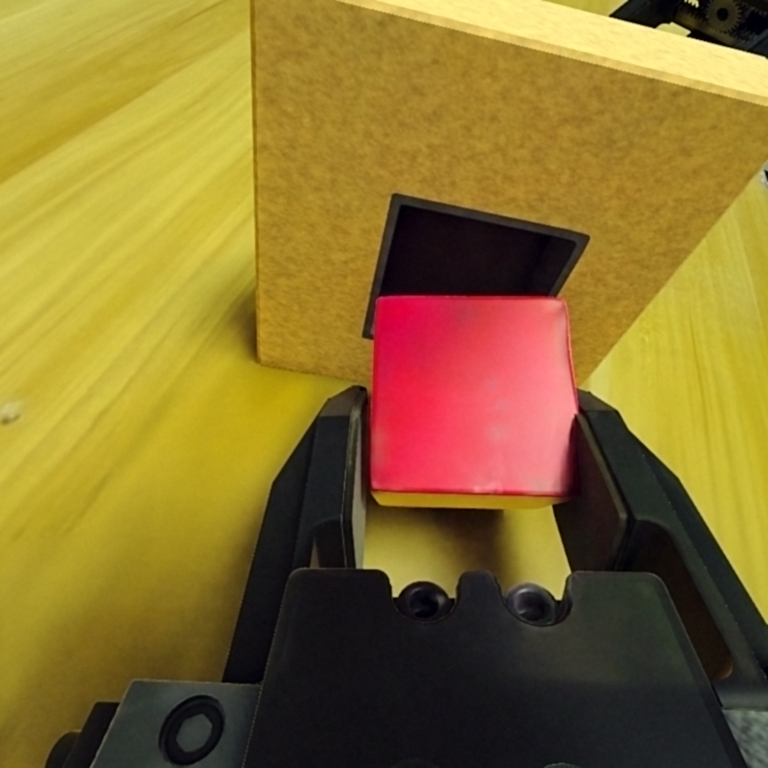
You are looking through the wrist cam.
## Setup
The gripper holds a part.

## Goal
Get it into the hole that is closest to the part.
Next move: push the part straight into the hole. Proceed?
No. Swing the part's back end 21° toward the camera, pivoting on its leading end. Twist it 11° clockwise, as seen from its back end. Shift the part 0.7 mm right and 3.7 mm toward the camera. Then guide it straight in.
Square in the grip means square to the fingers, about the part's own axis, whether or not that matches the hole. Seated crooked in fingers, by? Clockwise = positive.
+2°
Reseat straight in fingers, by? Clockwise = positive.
-2°
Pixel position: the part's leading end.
[461, 332]
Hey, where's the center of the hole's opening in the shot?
[463, 293]
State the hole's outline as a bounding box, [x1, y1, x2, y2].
[369, 203, 581, 360]
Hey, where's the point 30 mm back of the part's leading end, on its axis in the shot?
[463, 458]
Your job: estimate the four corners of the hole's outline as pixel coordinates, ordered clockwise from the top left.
[400, 203], [581, 241], [510, 360], [369, 334]
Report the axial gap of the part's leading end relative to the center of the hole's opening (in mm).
9.7 mm
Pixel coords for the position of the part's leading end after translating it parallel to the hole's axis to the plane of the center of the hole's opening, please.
[460, 304]
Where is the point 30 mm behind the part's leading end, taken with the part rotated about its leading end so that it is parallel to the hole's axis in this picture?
[463, 441]
